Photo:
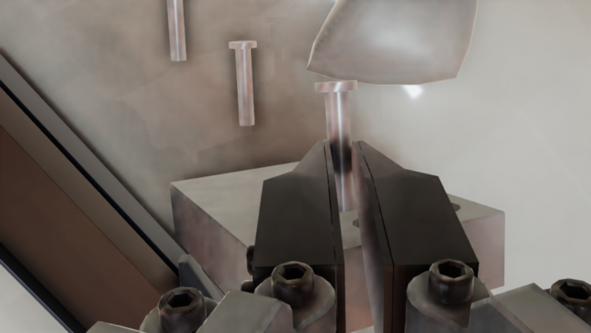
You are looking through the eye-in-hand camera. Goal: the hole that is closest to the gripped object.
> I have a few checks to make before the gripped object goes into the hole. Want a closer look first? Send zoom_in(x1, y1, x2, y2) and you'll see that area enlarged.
zoom_in(210, 40, 440, 270)
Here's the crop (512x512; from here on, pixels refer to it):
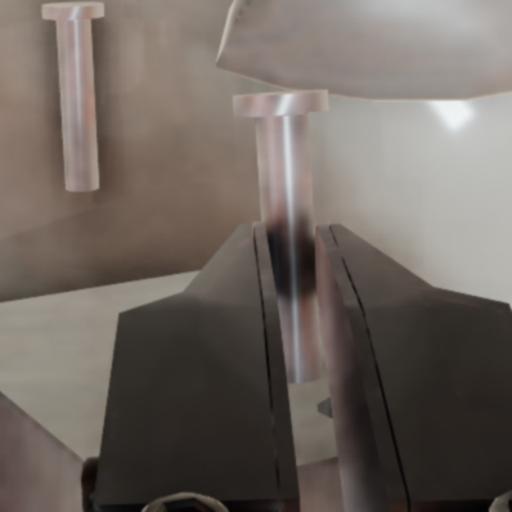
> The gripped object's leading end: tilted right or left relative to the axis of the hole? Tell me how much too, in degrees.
0°
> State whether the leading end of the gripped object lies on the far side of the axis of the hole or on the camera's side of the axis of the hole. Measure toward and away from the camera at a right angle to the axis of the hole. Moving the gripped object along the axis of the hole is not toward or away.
camera's side
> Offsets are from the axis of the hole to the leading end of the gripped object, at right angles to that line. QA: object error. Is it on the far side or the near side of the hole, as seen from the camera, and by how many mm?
Near side, 2.2 mm
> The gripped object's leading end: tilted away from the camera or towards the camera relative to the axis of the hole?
towards
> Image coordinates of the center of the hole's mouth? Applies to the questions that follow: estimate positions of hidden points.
[362, 406]
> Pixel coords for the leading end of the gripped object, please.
[296, 377]
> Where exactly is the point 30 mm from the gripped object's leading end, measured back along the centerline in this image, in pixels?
[280, 93]
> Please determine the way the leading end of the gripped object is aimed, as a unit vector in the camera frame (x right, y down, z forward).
[0.07, 0.98, 0.17]
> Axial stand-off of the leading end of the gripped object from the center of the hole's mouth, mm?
4.2 mm
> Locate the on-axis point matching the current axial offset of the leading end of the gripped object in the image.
[360, 368]
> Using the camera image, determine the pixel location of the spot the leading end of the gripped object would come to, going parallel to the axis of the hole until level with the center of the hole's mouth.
[298, 414]
